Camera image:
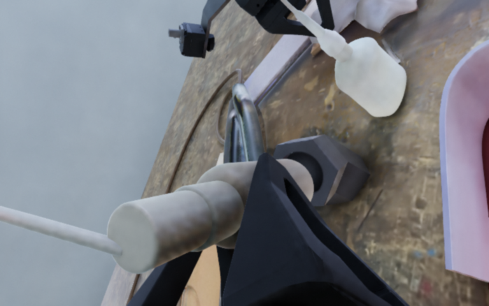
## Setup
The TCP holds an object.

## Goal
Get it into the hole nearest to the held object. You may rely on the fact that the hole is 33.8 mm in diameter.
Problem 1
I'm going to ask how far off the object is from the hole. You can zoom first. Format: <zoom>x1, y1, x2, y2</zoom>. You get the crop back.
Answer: <zoom>120, 6, 420, 306</zoom>
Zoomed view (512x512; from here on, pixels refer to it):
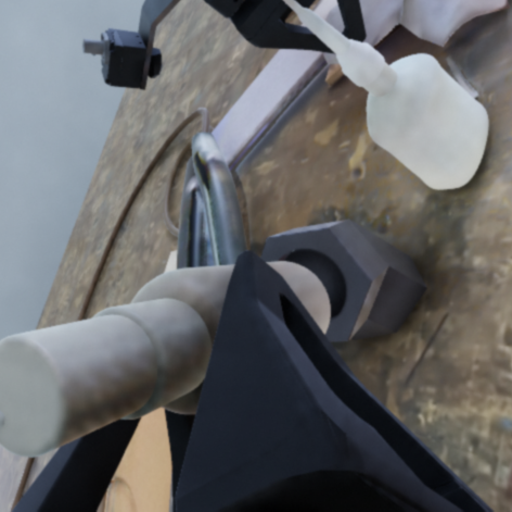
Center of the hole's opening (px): (306, 288)
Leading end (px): (284, 308)
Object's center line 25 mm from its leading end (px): (258, 317)
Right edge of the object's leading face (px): (331, 315)
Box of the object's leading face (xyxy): [242, 261, 331, 354]
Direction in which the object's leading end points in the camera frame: [0.45, 0.00, 0.89]
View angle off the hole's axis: 23°
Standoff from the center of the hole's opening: 38.8 mm
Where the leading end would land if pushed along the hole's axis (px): (319, 284)
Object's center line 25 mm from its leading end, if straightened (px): (254, 329)
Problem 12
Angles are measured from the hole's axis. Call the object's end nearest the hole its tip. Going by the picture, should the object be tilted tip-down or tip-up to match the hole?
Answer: tip-up
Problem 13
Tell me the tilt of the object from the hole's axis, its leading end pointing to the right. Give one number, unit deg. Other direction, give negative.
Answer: -2
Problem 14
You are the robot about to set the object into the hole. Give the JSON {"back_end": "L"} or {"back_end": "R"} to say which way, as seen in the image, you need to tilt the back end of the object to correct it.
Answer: {"back_end": "L"}
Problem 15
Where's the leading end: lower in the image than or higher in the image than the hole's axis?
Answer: Higher
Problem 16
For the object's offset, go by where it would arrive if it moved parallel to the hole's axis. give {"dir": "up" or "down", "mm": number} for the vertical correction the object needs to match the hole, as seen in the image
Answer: {"dir": "down", "mm": 2.3}
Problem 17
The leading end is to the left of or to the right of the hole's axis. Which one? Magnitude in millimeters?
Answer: Right, 5.6 mm
